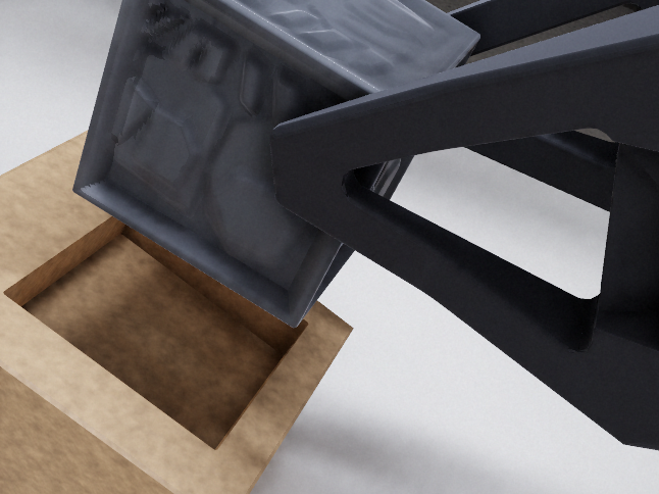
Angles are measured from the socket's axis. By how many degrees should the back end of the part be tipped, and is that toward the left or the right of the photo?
8°, toward the right.
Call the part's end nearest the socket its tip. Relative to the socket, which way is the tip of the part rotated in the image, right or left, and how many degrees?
Right, 8 degrees
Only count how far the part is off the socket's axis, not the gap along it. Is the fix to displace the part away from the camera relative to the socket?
No
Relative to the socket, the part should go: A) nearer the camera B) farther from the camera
A
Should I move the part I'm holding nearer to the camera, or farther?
I should move it nearer.
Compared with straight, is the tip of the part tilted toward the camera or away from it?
The tip is tilted 2° away from the camera.
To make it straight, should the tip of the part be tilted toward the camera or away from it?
The tip should be tilted 2° toward the camera.
